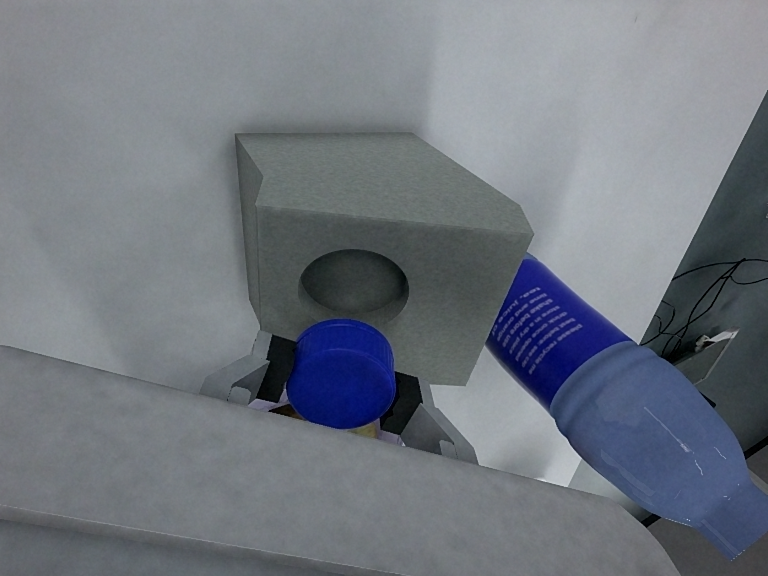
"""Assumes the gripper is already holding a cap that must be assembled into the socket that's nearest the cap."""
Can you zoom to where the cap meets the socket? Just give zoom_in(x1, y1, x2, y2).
zoom_in(210, 240, 440, 470)
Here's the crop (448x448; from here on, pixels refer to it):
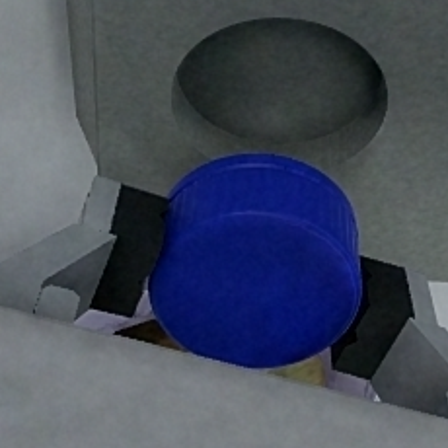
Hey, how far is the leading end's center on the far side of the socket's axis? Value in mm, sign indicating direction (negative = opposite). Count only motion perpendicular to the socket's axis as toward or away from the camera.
+16.9
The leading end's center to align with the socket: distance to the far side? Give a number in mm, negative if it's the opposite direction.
-16.9
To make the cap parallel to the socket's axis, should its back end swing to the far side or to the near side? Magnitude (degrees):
Far side, 12°
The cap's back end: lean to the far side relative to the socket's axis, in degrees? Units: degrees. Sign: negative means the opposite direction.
-12
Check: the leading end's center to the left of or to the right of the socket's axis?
Left
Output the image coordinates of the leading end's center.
(257, 235)
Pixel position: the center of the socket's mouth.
(279, 104)
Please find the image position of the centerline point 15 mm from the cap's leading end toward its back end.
(255, 286)
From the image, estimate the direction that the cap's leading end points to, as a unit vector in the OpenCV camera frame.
[-0.06, -0.50, 0.86]
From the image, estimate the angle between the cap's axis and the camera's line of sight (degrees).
39°
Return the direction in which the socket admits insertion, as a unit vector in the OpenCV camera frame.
[-0.05, -0.67, 0.74]
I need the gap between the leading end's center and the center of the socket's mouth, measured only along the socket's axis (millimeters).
20.8 mm
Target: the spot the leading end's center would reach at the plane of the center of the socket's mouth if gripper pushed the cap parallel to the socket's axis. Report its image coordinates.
(259, 160)
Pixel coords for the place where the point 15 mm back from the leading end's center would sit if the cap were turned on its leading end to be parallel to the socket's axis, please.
(255, 297)
